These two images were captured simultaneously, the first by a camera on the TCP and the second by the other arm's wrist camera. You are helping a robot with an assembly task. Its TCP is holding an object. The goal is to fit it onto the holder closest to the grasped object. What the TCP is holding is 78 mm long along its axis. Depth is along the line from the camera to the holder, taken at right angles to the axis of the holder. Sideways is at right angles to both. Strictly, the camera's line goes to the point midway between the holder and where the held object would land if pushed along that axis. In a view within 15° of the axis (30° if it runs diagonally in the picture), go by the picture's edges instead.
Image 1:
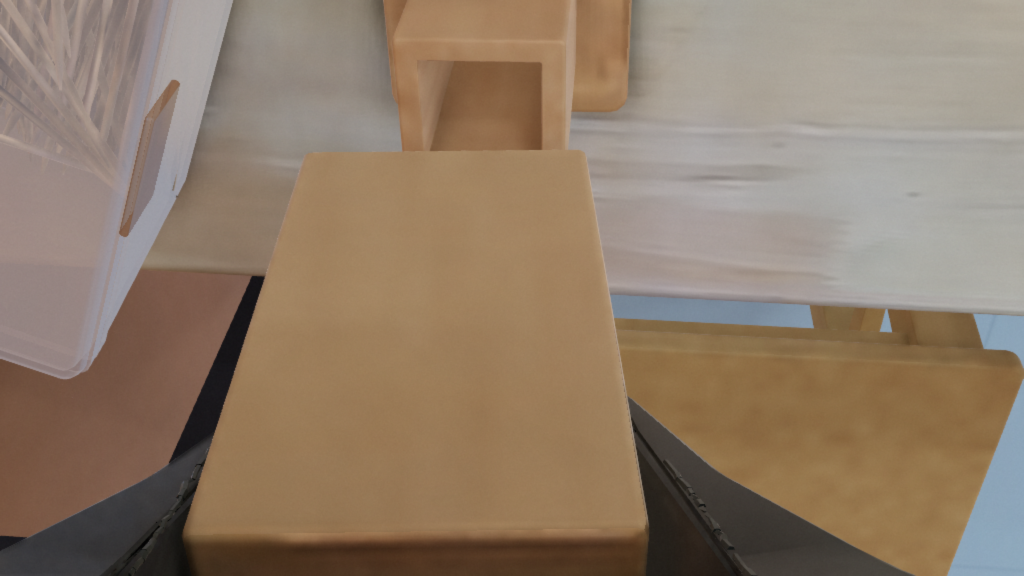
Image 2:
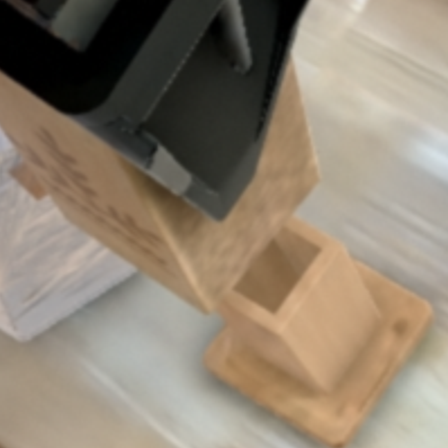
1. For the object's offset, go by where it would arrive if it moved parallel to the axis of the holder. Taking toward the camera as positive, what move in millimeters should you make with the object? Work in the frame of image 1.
5.0 mm

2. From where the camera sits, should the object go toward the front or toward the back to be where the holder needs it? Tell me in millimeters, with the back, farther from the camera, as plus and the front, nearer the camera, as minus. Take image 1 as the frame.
-5.0 mm

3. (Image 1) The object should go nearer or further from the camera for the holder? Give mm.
Nearer, 5.0 mm.

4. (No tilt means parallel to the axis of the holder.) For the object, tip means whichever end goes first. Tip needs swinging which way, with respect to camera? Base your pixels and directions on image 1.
Toward the camera.

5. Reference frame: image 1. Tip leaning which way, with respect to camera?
Away from the camera.

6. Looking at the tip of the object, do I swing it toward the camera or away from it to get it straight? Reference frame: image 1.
Toward

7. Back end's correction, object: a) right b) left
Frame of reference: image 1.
b

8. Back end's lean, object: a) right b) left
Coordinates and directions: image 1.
a

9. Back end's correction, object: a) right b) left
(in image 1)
b
